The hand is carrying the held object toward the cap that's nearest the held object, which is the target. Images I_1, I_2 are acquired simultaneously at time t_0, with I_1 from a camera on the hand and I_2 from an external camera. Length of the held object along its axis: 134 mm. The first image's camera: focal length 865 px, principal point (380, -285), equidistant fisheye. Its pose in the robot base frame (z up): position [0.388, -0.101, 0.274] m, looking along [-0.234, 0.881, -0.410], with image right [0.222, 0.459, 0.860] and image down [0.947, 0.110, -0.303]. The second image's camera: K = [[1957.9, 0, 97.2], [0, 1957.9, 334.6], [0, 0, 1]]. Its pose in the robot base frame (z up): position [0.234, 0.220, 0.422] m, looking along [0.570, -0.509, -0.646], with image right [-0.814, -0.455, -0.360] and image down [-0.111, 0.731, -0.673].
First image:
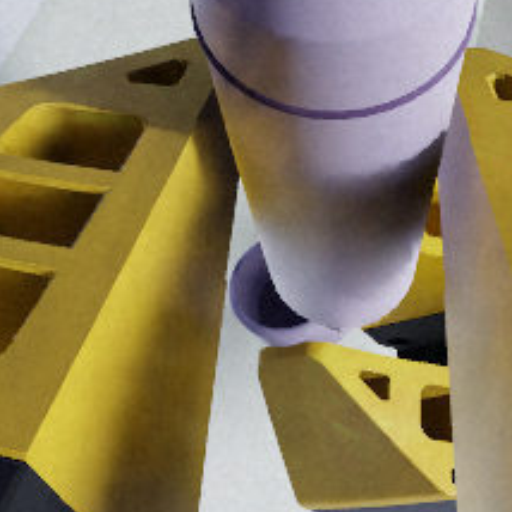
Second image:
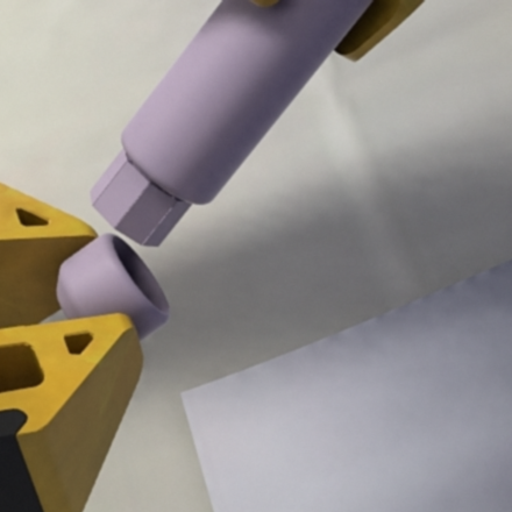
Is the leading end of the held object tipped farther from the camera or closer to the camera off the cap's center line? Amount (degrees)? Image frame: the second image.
Farther, 7 degrees

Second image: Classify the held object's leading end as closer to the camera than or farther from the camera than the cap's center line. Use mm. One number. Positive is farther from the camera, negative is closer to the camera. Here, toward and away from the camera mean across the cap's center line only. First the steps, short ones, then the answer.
The second image: leading end at (124, 219), cap at (140, 274)
The first image: leading end at (343, 285), cap at (283, 282)
Let g be the gap along the axis, d the offset away from the second image's camera, and s the offset downward in the second image
s ≈ -10.6 mm
In the second image it looks 3.5 mm out along the axis: 0.98 g + 0.21 d = 3.5
In the first image it looks 6.8 mm across the axis (right is positive): -1.0 d + 0.01 s = 6.8
Solving: g = 5.1 mm, d = -6.9 mm
=> -6.9

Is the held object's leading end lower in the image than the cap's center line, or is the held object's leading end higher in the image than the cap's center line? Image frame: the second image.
Higher

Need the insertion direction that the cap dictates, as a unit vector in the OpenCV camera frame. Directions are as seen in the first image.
[0.24, 0.83, 0.50]

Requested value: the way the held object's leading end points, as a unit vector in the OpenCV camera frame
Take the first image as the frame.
[-0.03, 0.79, 0.61]

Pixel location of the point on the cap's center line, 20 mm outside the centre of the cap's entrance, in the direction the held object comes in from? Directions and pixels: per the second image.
(223, 216)

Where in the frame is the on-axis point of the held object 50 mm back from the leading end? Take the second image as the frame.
(284, 13)

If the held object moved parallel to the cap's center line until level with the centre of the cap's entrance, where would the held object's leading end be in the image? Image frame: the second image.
(102, 234)

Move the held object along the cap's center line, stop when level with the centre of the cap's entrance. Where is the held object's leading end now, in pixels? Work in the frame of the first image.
(351, 295)

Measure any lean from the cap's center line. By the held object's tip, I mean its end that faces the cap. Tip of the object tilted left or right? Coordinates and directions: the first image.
Left

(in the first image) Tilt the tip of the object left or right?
Right
